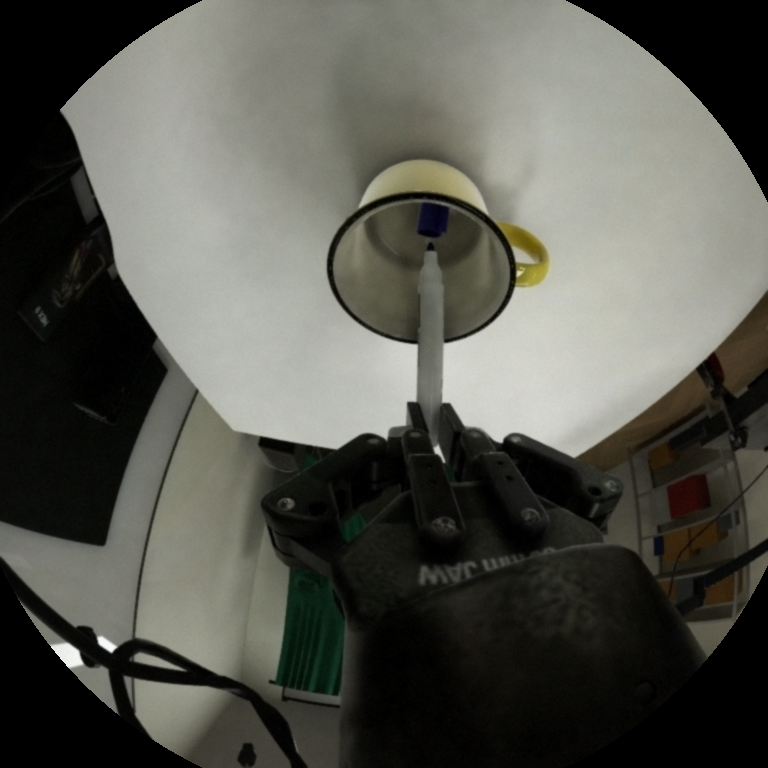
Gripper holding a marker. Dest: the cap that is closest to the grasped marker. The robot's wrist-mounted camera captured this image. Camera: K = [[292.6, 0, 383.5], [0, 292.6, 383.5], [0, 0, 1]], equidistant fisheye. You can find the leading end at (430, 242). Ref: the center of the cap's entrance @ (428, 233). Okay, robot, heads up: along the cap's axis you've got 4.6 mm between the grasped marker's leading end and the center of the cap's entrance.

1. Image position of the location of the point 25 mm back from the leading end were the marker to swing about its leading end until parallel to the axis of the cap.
(424, 280)
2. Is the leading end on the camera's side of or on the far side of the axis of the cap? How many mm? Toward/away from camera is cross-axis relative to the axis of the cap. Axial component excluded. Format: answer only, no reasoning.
2.0 mm to the far side
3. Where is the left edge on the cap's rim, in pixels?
(417, 232)
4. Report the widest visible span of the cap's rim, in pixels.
22
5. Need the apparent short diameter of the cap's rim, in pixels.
7
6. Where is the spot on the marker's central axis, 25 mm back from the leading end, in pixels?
(431, 280)
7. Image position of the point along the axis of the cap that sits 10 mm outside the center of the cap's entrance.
(426, 248)
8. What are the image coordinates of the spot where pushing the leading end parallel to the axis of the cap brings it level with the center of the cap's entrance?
(431, 235)
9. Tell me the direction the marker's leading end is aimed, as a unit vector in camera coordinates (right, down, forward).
[0.02, -1.00, -0.06]
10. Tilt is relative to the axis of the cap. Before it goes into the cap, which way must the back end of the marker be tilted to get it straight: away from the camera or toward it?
The back end must be tilted 6.8° away from the camera.
